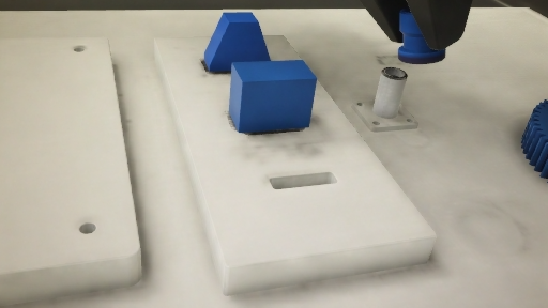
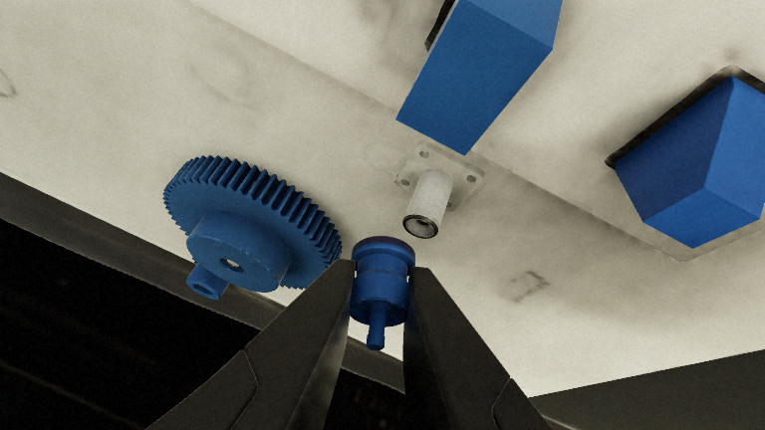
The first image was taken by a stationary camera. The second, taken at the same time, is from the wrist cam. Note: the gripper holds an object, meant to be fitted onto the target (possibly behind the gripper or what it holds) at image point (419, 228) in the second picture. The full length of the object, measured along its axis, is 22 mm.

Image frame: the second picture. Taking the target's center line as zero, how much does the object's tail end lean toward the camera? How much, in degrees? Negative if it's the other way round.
5
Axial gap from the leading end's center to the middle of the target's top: 7.0 mm
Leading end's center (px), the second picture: [383, 253]
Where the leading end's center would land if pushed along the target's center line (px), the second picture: [393, 229]
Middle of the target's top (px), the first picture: [394, 72]
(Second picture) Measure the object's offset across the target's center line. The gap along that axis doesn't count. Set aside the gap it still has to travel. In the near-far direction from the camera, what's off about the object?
It's too far from the camera.
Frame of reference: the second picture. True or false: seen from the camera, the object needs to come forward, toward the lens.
True
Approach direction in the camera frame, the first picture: [-0.10, 0.82, 0.56]
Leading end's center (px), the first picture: [421, 58]
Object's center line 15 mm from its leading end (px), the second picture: [378, 314]
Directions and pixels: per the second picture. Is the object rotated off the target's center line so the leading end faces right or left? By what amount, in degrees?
14° left
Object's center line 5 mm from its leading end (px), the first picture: [421, 42]
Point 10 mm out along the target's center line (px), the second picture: [406, 264]
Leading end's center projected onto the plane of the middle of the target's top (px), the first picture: [415, 78]
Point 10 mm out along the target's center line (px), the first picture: [401, 43]
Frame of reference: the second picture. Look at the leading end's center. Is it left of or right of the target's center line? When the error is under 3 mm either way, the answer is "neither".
Left
